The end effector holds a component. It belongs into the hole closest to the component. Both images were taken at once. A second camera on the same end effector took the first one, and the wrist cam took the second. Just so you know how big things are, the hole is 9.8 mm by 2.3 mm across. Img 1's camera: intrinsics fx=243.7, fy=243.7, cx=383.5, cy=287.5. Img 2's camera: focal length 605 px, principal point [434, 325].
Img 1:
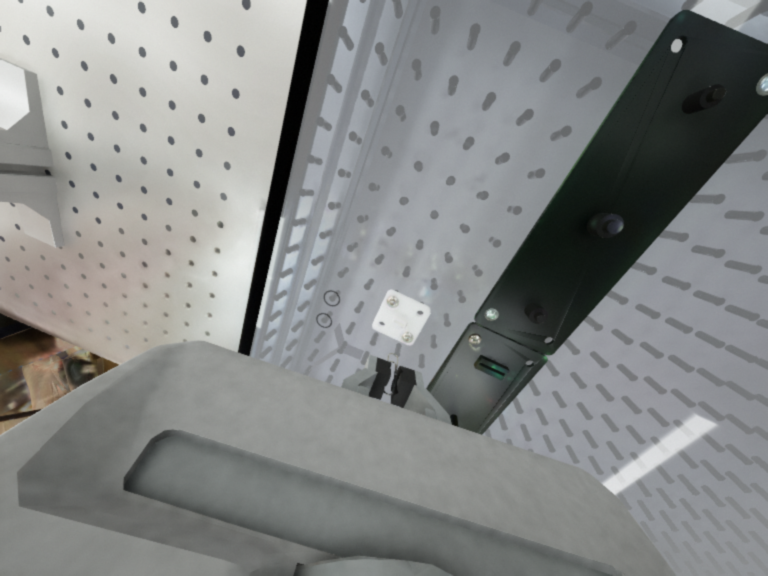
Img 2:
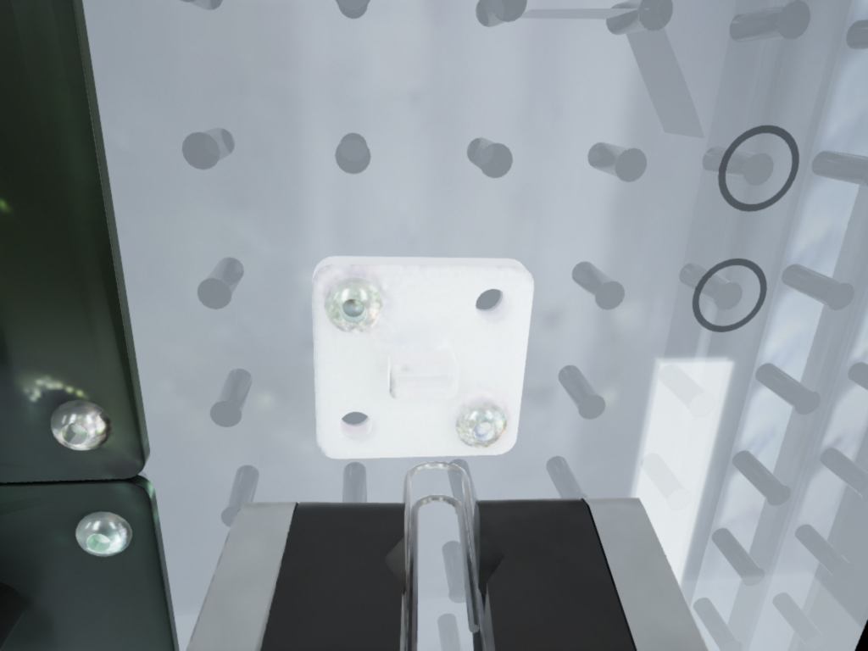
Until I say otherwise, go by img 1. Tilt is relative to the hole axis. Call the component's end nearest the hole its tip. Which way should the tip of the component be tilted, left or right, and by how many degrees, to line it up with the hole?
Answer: Right, 4 degrees
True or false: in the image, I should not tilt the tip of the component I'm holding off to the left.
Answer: True
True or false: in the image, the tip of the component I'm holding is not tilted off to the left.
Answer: False
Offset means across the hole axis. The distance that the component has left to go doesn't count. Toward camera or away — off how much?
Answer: 6.1 mm away from the camera.
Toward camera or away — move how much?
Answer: 6.1 mm toward the camera.
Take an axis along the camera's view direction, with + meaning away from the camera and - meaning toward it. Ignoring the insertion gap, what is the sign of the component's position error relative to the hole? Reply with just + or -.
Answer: +
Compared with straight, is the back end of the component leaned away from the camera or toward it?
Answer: Away from the camera
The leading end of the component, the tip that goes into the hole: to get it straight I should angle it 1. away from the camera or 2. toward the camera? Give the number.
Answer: 1
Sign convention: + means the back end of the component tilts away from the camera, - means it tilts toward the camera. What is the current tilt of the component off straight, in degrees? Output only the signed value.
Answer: +7
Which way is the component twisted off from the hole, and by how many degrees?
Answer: Counterclockwise, 2°
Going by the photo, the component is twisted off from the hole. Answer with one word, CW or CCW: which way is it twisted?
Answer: CCW
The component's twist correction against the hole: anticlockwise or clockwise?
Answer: The twist correction is clockwise.
